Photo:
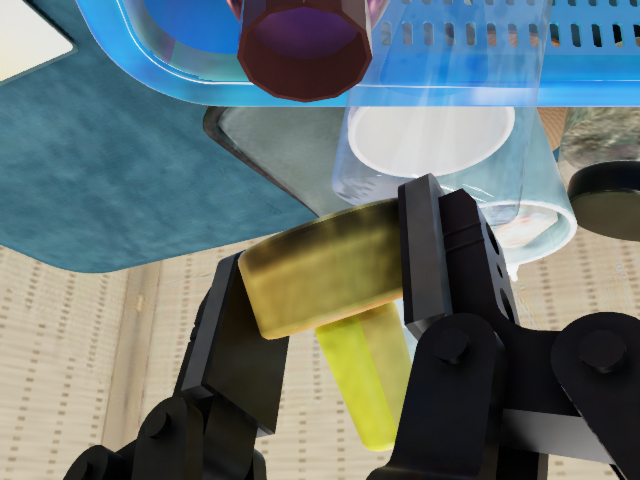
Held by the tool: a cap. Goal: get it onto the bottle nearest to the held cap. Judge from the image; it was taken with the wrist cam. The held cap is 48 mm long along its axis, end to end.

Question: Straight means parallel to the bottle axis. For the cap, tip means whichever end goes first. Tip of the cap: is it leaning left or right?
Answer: Left.
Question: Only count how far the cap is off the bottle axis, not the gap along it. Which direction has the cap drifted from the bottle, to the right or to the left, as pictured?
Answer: It has drifted to the right.
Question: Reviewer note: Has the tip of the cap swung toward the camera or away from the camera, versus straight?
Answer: The tip has swung 20° toward the camera.
